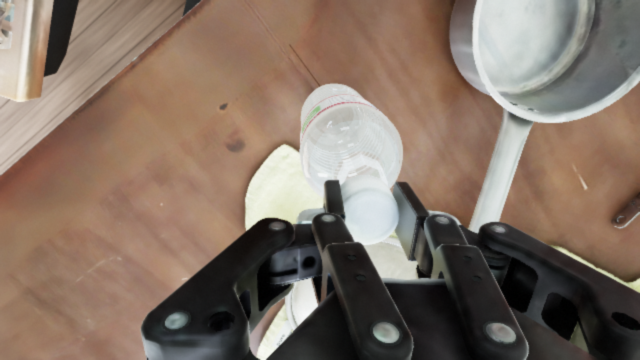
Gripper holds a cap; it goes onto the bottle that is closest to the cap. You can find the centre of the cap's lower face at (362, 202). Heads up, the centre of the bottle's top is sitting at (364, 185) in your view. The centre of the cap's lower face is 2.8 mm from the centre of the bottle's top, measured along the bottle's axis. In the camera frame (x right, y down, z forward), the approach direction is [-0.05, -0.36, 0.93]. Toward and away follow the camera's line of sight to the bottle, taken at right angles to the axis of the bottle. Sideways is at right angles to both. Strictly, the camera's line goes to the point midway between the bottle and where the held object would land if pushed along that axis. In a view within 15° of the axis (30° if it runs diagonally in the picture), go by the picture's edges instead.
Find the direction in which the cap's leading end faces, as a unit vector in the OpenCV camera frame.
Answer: [-0.04, -0.36, 0.93]
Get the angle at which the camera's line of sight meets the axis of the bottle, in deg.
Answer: 24 degrees
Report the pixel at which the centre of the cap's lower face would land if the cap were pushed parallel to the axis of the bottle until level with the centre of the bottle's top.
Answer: (361, 200)
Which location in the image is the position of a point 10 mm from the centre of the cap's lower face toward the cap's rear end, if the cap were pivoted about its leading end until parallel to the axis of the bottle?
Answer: (365, 211)
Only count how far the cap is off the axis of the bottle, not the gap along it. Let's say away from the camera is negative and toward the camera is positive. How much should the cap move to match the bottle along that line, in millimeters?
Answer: +7.3 mm
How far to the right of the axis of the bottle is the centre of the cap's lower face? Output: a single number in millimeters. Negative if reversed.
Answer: -4.1
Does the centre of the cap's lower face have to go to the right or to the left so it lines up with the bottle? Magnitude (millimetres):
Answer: Right, 4.1 mm
